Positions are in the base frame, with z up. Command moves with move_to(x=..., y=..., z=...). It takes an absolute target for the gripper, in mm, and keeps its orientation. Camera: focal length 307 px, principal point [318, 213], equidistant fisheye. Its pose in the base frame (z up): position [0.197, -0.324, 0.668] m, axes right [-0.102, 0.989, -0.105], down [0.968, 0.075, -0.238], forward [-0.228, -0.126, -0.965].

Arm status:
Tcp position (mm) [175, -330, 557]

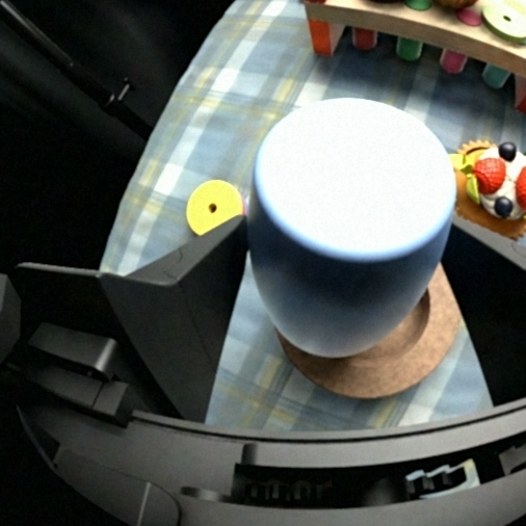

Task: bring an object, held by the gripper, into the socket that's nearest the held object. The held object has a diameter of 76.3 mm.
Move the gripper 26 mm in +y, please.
move_to(x=175, y=-304, z=557)
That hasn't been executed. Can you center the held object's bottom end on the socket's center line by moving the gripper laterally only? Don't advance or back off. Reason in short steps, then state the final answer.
Now at [175, -330, 557]
Move by [10, 21, 0]
x: 175 + 10 = 185
y: -330 + 21 = -309
z: 557 + 0 = 557
So: move_to(x=185, y=-309, z=557)
